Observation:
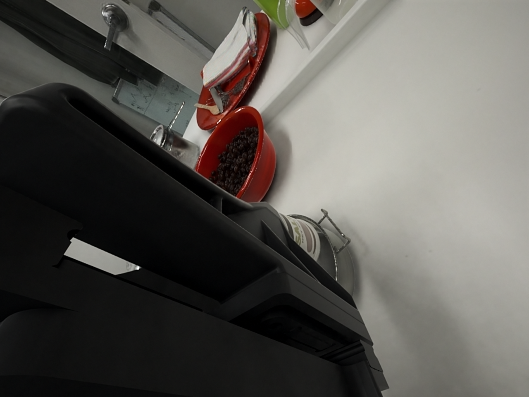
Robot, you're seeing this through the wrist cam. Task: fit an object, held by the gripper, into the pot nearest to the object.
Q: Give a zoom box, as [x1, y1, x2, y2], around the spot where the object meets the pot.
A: [170, 107, 460, 397]
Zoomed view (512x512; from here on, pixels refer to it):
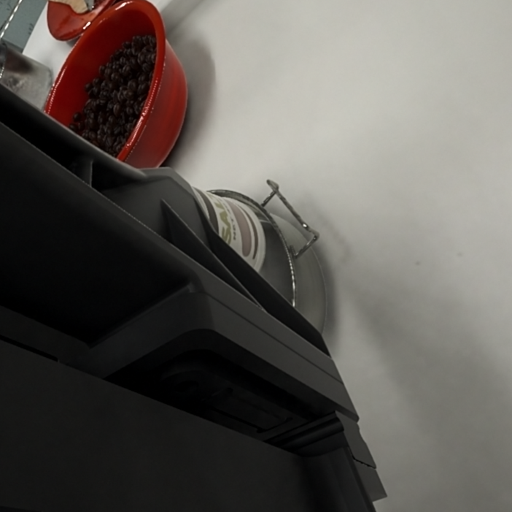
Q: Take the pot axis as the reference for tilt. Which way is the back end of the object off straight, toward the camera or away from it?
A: Toward the camera, by 15°.
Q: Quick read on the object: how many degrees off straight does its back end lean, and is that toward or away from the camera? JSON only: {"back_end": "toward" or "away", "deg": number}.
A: {"back_end": "toward", "deg": 15}
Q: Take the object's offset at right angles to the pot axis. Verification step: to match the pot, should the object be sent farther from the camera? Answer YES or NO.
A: YES
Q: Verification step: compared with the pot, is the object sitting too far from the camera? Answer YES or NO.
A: NO
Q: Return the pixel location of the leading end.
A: [218, 246]
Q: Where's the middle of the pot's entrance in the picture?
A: [203, 289]
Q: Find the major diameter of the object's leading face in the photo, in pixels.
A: 100 px
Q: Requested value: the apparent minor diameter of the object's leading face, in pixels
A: 88 px
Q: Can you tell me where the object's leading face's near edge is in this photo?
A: [265, 253]
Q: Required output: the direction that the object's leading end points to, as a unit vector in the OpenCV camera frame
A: [0.55, 0.29, 0.79]
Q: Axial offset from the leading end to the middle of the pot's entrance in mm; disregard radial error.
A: 7.5 mm
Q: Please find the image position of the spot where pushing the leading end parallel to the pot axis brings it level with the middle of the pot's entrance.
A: [229, 248]
